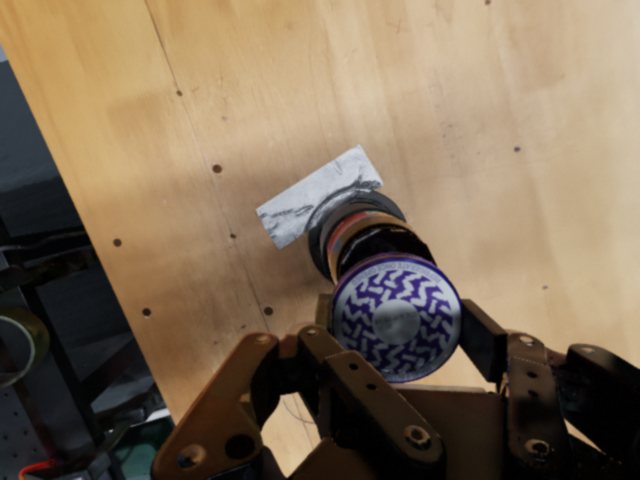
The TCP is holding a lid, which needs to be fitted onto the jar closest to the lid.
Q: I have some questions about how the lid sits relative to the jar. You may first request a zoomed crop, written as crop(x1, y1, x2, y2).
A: crop(250, 170, 460, 380)
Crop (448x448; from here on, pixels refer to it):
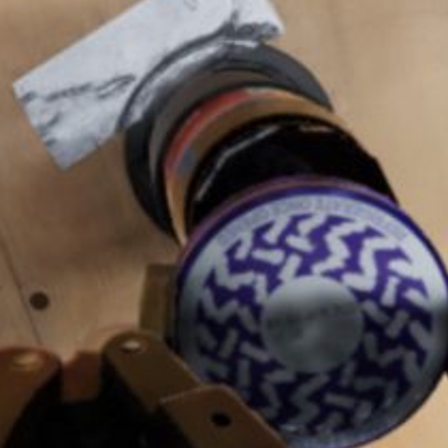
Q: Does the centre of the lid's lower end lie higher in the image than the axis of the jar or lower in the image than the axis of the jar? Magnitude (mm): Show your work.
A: Leading end at (304, 310), jar at (297, 230)
Gap along the axis ≈ 33.8 mm
Pushed straight on, it lands at (276, 263)
Its miss has a component of 32.7 px toward the bottom of the picture
Scale that way ≈ 3.27 px/mm
Offset = 32.7 / 3.27 = 10.0 mm
=> Lower, 10.0 mm
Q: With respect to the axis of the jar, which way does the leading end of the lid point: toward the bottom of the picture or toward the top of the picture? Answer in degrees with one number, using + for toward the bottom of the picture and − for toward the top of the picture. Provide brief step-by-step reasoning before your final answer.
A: Leading end at (304, 310)
10 mm back along its center line: (312, 328)
If it were straight, that would be at (315, 328)
The difference has a component of 0.7 px toward the top of the picture
At about 4.09 px/mm, that's 0.7 / 4.09 = 0.2 mm
Its tail end leans asin(0.2 / 10) = 1° that way, so its leading end points toward the bottom of the picture
=> +1
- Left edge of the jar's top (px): (194, 230)
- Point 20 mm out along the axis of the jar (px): (315, 252)
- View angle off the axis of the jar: 22°
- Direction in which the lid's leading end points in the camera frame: [0.05, -0.16, 0.99]
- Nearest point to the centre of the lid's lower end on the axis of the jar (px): (330, 271)
